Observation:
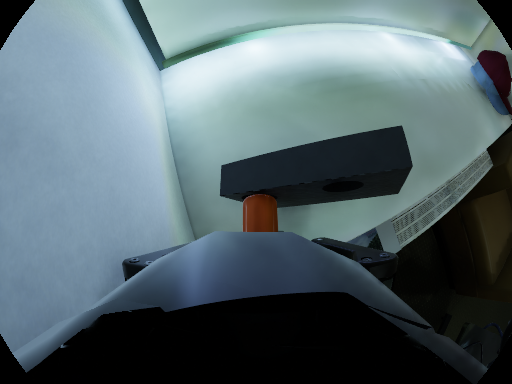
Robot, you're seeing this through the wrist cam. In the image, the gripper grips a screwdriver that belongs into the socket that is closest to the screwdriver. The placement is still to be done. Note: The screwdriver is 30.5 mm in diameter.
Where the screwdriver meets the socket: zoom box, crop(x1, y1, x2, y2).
crop(230, 150, 330, 250)
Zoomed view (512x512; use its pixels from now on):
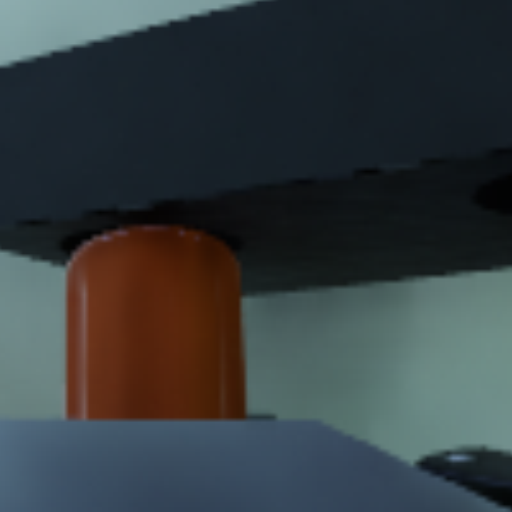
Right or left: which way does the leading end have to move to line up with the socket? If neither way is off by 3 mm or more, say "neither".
neither
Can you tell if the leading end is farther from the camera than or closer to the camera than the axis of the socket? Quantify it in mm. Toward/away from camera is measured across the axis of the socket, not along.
Unclear from this view: somewhere between 18.0 mm closer and 2.0 mm farther. A closer look or another angle would help.
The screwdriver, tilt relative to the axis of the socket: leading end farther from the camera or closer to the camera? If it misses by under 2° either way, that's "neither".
Farther
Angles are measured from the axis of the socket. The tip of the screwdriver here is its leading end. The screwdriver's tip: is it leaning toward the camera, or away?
away
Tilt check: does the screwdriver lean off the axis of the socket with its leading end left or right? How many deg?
Left, 1°
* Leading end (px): [152, 252]
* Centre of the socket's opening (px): [151, 246]
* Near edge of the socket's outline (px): [151, 225]
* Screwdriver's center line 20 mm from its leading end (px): [154, 360]
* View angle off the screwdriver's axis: 67°
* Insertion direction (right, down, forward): [0.00, -0.97, 0.23]
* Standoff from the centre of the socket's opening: 3.3 mm
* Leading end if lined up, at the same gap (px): [151, 264]
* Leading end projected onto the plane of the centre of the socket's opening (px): [152, 233]
